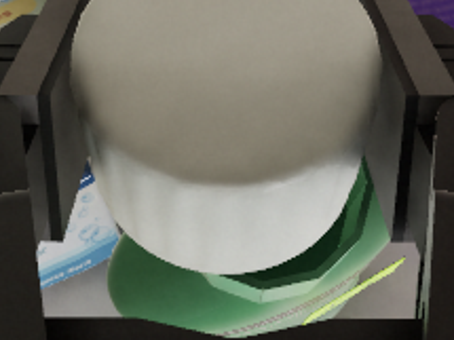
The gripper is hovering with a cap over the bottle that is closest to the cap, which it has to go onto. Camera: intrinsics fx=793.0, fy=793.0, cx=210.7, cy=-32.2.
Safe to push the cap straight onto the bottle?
No. Swing the cap's rear end 2.1° left and 9.4° down in the image, pivoting on its bottom. Move the cap 7.2 mm right and 2.7 mm down in the image. Then push it straight on.
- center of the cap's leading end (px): (224, 147)
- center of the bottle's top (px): (266, 176)
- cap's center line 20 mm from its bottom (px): (226, 92)
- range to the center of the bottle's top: 14.5 cm
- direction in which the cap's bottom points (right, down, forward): [0.00, 0.59, 0.81]
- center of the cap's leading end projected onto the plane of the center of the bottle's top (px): (225, 161)
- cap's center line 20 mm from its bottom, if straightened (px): (221, 113)
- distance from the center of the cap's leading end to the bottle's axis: 7.7 mm
